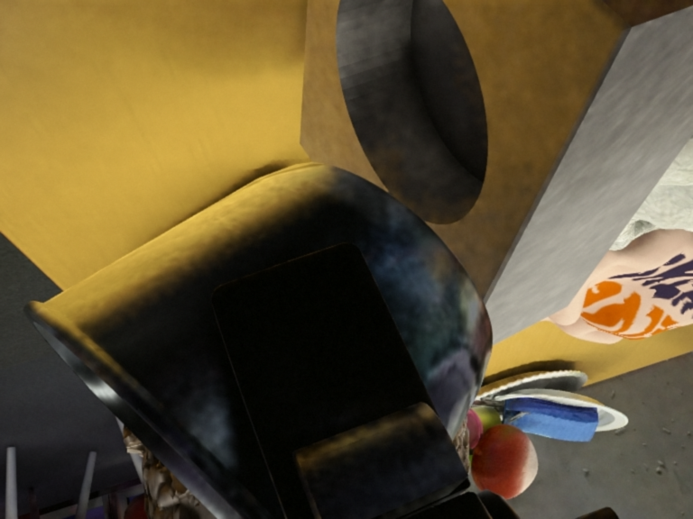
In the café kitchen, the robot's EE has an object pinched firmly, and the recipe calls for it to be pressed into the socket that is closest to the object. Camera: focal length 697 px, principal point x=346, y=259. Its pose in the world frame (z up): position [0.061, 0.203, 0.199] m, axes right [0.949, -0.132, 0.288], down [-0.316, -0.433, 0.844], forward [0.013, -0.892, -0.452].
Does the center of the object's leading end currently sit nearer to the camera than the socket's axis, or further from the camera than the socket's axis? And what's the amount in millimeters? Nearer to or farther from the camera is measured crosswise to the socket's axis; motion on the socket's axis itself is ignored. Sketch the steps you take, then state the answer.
Leading end at x=381, y=268, socket at x=402, y=99
Gap along the axis ≈ 33.8 mm
Pushed straight in, it lands at x=508, y=212
Its miss has a component of 59.6 px nearer to the camera
Scale that way ≈ 2.18 px/mm
Offset = 59.6 / 2.18 = 27.3 mm
=> 27.3 mm nearer
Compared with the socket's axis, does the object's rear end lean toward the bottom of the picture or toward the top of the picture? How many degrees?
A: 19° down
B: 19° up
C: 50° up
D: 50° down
A
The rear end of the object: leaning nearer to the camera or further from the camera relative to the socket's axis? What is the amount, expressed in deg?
7° nearer
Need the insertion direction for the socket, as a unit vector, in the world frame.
[0.94, -0.26, -0.22]
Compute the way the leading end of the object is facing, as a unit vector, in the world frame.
[0.83, -0.16, -0.54]
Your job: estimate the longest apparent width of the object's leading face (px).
274
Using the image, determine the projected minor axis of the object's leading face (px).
116
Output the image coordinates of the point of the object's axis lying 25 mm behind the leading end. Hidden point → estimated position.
x=301, y=352
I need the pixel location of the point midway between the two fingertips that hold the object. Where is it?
x=274, y=324
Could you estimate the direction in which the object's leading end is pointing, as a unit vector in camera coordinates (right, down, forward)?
[0.65, -0.65, 0.39]
